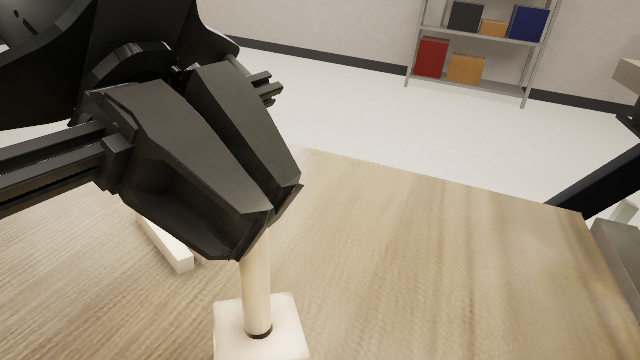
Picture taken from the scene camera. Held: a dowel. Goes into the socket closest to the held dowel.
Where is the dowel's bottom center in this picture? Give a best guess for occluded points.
(257, 324)
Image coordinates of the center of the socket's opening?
(258, 327)
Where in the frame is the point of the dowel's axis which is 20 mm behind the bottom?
(254, 278)
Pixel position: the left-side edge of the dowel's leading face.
(243, 325)
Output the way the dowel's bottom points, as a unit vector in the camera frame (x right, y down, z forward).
[-0.03, 0.89, 0.45]
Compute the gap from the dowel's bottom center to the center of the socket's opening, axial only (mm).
1.6
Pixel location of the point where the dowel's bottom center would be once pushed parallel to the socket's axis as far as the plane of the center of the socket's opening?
(257, 328)
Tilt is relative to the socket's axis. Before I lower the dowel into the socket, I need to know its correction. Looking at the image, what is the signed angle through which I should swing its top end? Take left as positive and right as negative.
-4.7°
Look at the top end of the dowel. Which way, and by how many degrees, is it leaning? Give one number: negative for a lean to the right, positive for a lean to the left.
+4.7°
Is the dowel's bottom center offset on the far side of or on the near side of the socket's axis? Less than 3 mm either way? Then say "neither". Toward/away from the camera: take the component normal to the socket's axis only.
neither
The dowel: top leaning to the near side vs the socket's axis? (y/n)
no
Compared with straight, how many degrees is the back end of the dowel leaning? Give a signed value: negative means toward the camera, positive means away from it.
+1.7°
